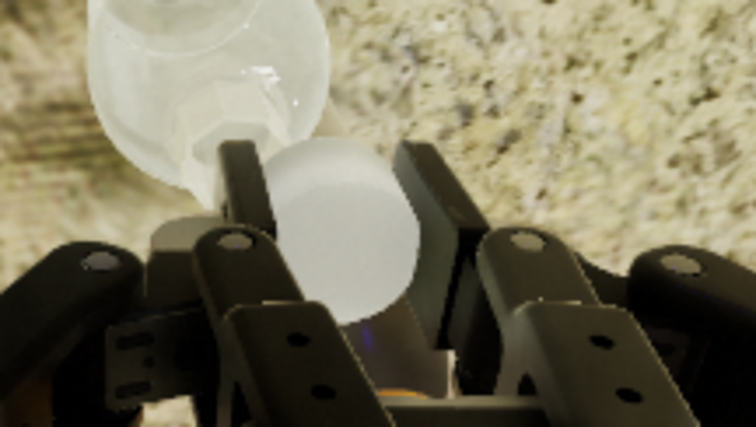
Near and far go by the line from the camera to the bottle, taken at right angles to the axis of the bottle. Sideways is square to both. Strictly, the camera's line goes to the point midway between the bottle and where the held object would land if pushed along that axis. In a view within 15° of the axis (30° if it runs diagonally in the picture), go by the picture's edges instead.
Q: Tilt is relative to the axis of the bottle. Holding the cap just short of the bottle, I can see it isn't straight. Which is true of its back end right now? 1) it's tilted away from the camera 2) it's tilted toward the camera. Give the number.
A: 2
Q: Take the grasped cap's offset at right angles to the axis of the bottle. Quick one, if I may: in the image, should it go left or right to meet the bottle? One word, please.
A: left
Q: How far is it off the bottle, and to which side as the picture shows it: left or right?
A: 12.1 mm to the right
